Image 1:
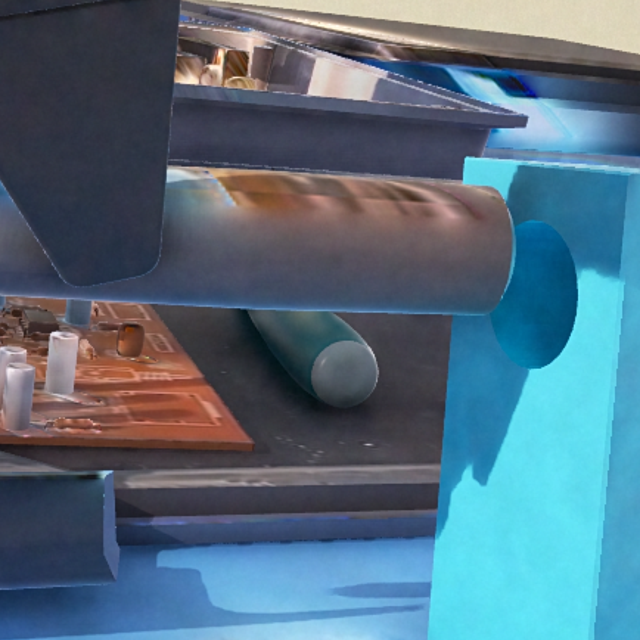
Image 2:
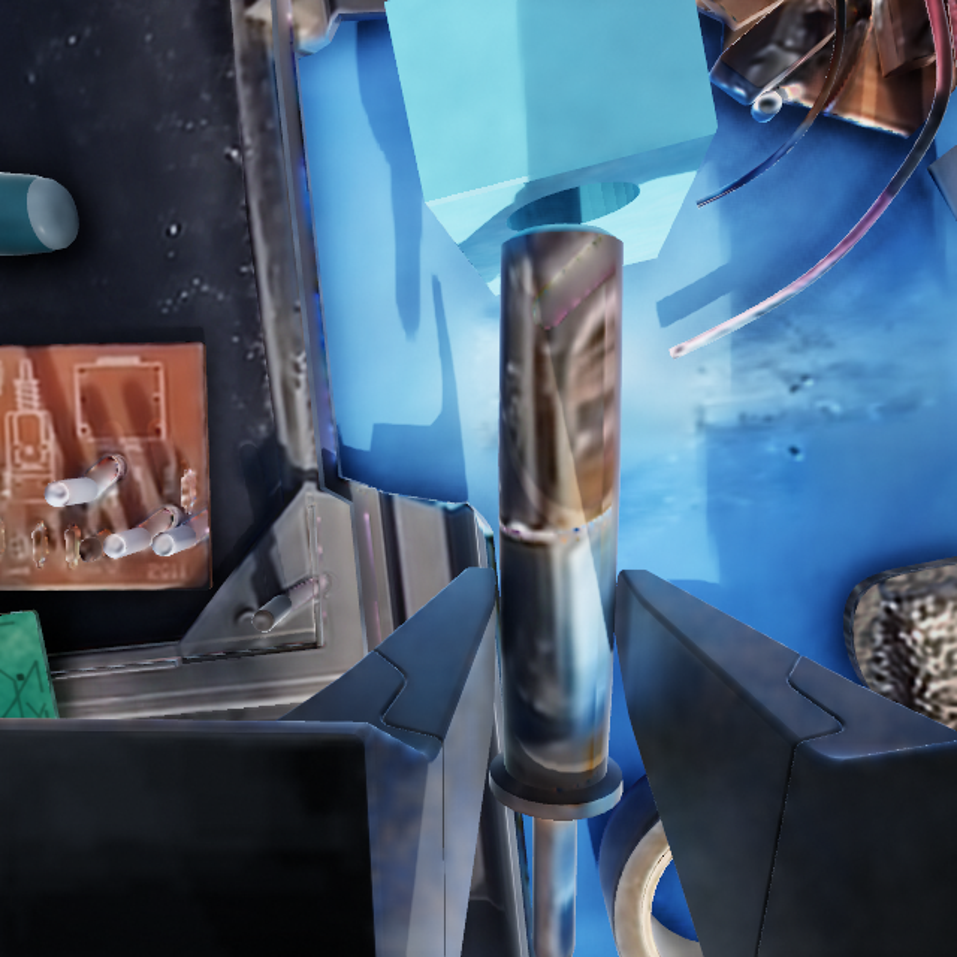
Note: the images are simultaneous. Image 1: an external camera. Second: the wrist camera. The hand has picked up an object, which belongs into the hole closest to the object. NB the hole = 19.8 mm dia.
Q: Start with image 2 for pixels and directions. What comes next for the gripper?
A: Tilt the object's tail end 11.7° right, pivoting on its leading end. Move the object 2.2 mm right and 5.6 mm away from the camera. Then slide it straight in.
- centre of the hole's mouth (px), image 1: (531, 294)
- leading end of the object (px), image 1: (495, 251)
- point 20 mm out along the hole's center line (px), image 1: (404, 293)
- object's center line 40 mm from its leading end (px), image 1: (200, 236)
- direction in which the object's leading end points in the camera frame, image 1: [0.94, 0.04, 0.33]
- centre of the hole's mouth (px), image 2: (572, 208)
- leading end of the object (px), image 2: (561, 235)
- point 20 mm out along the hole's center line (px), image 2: (598, 343)
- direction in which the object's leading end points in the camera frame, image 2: [0.00, -1.00, -0.09]
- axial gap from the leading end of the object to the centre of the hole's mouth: 4.7 mm
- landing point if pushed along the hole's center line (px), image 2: (555, 202)
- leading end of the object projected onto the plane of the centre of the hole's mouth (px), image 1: (524, 251)

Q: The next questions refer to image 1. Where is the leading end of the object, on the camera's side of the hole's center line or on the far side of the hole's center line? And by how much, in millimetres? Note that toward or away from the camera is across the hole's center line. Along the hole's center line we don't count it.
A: far side, 1.7 mm
